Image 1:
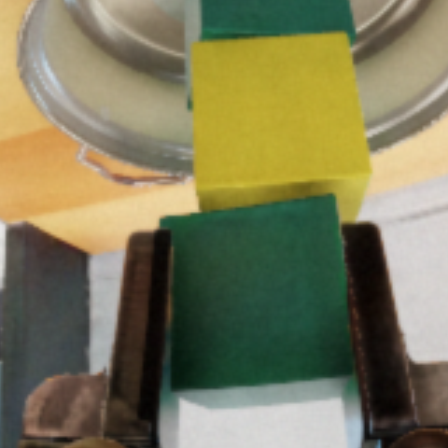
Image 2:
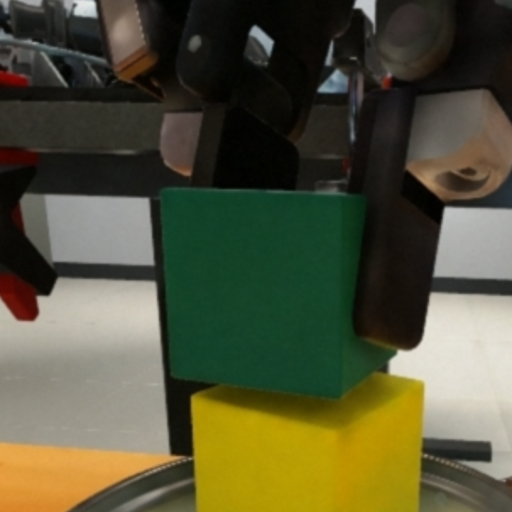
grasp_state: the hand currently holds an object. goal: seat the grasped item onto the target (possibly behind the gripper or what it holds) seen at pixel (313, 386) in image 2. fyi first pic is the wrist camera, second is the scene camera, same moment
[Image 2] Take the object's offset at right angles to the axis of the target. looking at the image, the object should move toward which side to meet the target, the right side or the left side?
the right side

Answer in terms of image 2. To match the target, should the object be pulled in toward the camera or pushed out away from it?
Pulled in

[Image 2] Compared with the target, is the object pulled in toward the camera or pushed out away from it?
Pushed out

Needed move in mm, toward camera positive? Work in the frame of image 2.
1.9 mm
